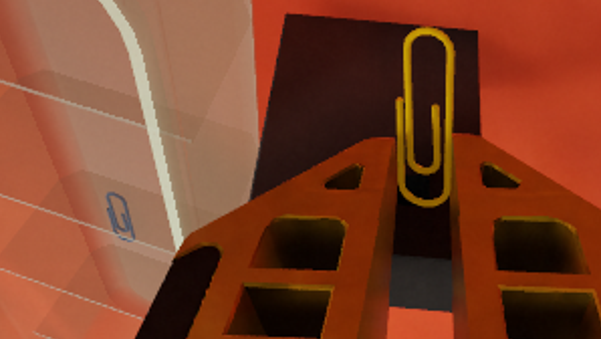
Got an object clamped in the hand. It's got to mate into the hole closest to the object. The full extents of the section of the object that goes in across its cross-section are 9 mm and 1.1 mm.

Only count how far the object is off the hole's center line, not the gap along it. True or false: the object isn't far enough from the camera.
True
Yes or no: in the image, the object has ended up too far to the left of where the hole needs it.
No
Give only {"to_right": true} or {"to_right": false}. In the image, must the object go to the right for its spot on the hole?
{"to_right": false}
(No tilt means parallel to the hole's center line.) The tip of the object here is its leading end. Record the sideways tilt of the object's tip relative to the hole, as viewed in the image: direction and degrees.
Right, 9°
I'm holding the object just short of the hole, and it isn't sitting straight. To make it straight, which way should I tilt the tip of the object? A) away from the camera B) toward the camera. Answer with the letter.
A
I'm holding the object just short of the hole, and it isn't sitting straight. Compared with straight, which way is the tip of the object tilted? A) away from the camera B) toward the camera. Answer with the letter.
B
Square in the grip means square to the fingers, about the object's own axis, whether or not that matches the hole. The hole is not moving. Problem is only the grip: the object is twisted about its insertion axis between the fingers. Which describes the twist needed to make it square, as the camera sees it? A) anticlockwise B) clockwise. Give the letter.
A
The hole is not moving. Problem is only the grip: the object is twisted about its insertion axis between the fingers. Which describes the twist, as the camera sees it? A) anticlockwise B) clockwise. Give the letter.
B
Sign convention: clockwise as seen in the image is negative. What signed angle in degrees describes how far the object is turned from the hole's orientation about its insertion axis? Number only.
-11
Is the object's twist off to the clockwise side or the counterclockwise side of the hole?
clockwise
